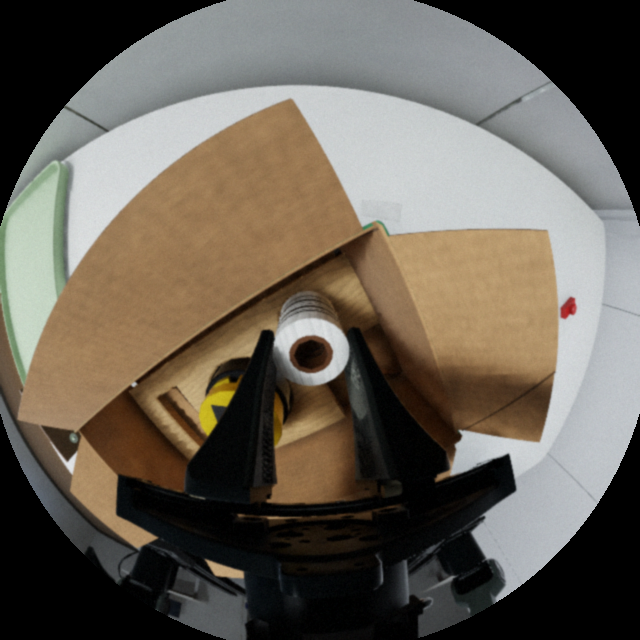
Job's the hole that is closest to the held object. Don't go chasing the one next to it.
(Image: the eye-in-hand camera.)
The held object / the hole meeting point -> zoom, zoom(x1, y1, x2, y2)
zoom(250, 240, 370, 360)
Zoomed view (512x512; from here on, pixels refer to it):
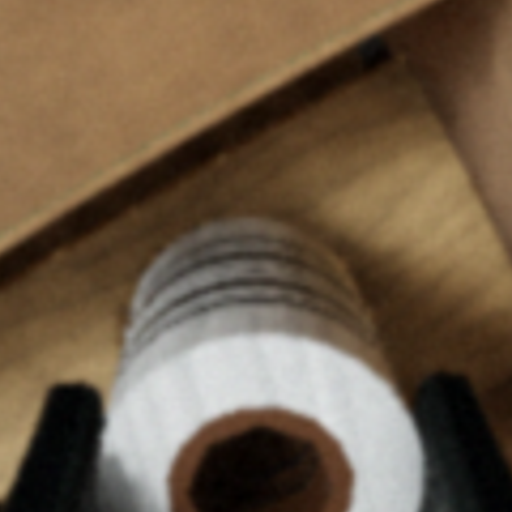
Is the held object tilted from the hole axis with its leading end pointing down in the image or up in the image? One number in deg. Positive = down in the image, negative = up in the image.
-7
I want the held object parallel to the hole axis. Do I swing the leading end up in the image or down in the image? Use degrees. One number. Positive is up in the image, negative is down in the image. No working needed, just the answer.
-7
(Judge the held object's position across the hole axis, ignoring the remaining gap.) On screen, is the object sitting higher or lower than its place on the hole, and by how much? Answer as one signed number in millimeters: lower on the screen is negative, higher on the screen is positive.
+4.4 mm
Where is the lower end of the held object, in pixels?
[247, 331]
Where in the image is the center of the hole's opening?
[244, 345]
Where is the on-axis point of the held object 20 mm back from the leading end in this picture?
[251, 387]
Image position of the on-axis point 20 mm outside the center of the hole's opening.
[248, 383]
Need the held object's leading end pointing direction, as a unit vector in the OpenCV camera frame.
[-0.08, -0.36, 0.93]
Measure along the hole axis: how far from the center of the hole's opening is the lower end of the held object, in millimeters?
Can't tell exactly from nearly end-on: probably 3 to 19 mm. A look from the side would settle it.
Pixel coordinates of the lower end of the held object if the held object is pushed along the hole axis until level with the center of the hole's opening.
[245, 317]
